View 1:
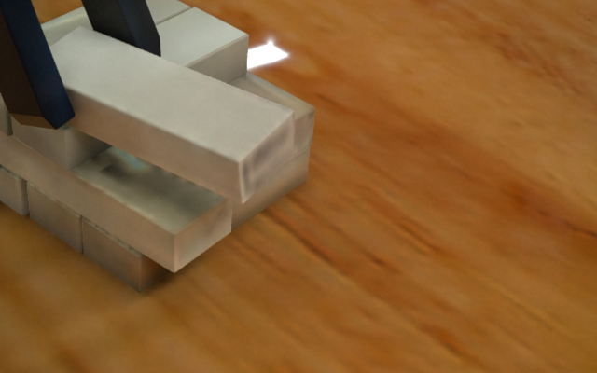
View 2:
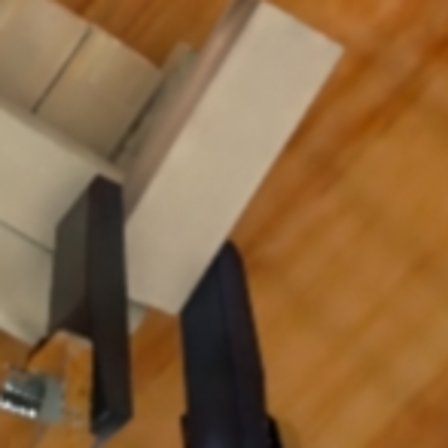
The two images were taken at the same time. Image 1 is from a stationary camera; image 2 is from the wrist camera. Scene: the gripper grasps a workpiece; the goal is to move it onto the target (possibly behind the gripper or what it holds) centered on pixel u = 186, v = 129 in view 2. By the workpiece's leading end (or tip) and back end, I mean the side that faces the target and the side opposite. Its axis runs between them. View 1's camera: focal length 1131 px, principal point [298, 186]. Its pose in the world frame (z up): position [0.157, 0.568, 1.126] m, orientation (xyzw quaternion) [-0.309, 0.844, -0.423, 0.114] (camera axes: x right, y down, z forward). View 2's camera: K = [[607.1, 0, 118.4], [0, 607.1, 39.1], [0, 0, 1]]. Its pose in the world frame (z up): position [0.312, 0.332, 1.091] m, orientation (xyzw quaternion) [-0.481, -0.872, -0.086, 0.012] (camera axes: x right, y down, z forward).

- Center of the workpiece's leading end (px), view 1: [159, 130]
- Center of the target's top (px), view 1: [152, 182]
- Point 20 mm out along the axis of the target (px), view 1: [151, 123]
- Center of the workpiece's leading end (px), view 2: [197, 141]
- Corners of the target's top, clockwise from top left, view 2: [189, 45], [261, 91], [184, 209], [111, 166]
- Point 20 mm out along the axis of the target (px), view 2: [204, 152]
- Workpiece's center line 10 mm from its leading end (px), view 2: [210, 158]
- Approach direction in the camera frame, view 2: [-0.10, -0.14, 0.98]
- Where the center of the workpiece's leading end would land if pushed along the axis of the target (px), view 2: [183, 122]
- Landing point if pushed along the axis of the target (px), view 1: [160, 180]

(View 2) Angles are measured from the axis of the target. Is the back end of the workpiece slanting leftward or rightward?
It slants rightward.

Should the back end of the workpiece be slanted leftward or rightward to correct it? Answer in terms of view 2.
It should be slanted leftward.

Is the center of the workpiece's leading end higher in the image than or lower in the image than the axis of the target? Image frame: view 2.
Higher

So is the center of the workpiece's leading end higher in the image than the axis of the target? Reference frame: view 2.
Yes

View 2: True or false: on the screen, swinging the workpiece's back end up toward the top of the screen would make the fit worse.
False

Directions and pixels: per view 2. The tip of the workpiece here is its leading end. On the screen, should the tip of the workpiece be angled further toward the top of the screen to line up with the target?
No

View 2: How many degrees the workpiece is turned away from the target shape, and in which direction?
3° counterclockwise

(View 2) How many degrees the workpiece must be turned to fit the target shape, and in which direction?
3° clockwise

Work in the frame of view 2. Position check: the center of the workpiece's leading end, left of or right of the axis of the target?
Left

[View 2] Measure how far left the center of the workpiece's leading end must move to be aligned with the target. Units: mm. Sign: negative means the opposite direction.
-1.1
